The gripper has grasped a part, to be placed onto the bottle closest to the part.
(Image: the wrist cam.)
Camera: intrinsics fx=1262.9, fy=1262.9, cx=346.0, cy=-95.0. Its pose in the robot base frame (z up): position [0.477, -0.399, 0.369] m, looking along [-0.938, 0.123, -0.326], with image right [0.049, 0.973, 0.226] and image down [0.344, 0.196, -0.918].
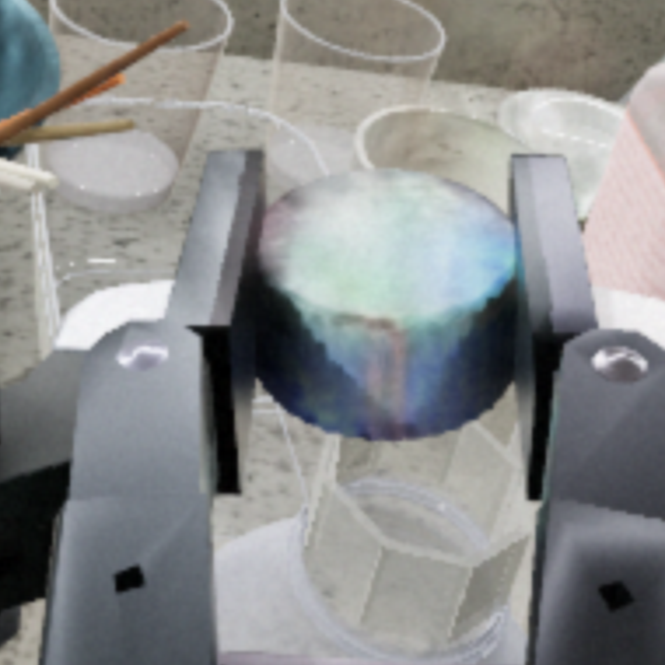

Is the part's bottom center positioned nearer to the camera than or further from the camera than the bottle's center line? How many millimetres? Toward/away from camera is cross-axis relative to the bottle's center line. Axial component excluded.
Further, 0.7 mm
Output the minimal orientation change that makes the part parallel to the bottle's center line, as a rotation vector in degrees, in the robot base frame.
[-13, 1, 0]
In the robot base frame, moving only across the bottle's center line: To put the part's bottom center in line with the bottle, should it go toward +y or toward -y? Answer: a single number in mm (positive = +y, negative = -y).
9.4
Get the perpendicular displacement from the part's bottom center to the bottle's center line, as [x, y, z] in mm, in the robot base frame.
[3.6, 9.4, 0.0]
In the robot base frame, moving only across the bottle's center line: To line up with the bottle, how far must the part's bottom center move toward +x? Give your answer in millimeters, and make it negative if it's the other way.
3.6
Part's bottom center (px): (383, 346)
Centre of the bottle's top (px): (428, 474)
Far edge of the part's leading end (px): (410, 268)
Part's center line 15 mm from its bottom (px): (385, 243)
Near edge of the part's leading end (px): (351, 441)
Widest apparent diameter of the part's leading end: 269 px
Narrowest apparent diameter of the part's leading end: 177 px
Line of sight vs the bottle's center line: 49°
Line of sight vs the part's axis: 52°
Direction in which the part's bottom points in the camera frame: [-0.01, 0.95, 0.32]
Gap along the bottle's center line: 15.4 mm
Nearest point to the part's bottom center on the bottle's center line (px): (459, 377)
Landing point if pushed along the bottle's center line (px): (355, 442)
